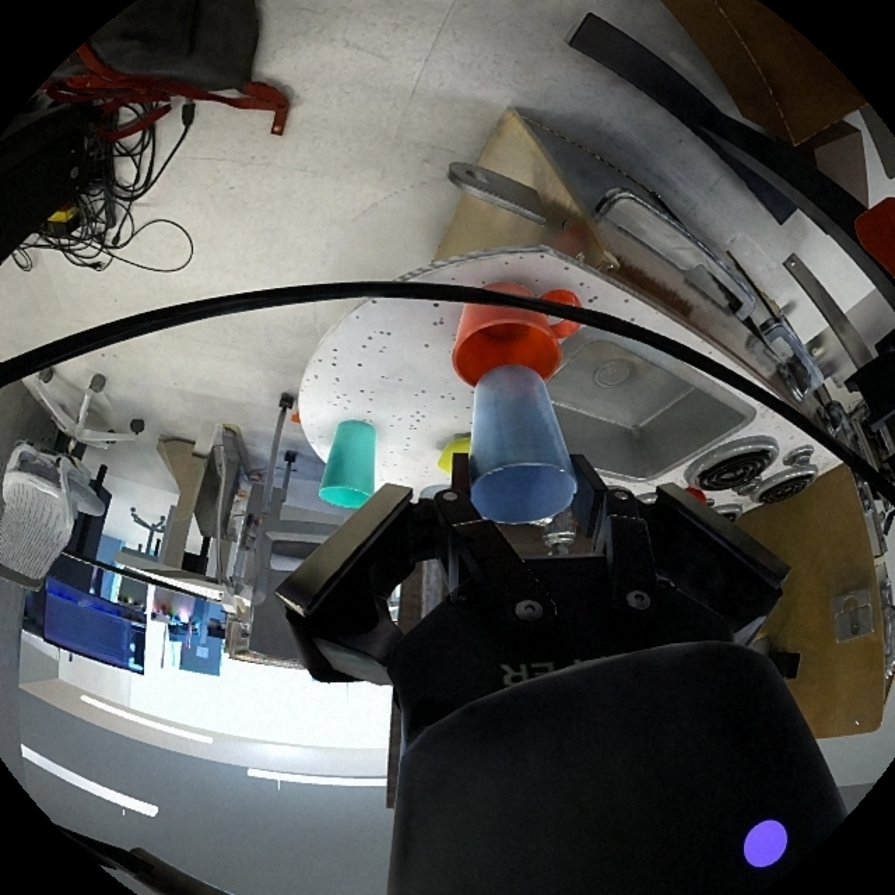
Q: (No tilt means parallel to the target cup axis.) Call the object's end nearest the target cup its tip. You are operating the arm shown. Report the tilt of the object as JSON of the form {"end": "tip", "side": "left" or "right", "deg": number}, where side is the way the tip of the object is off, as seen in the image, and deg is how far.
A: {"end": "tip", "side": "left", "deg": 2}
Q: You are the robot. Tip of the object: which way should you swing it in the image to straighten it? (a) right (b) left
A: a
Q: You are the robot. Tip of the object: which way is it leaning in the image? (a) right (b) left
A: b
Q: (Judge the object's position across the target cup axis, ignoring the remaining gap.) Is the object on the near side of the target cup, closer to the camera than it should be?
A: No
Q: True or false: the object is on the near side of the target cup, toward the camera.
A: False
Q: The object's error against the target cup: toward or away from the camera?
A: Away
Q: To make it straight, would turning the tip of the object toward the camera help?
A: Yes
